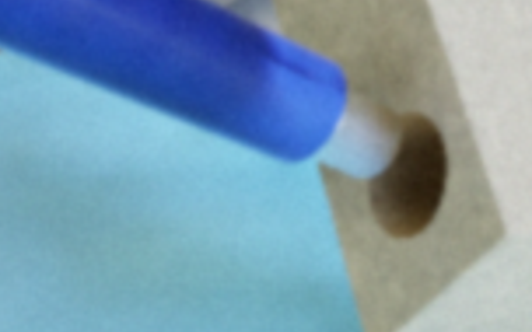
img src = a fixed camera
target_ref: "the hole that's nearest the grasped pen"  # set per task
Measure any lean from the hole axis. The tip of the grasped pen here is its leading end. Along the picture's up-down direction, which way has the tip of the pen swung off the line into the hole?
Downward
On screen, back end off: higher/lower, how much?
Higher, 15°
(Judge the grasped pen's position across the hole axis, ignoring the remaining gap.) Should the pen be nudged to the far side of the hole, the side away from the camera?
No
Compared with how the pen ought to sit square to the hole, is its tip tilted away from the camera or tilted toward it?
Away from the camera
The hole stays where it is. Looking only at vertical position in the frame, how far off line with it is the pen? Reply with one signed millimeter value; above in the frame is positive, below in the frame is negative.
+2.5 mm
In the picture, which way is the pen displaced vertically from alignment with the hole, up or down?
Up
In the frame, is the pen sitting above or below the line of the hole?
Above
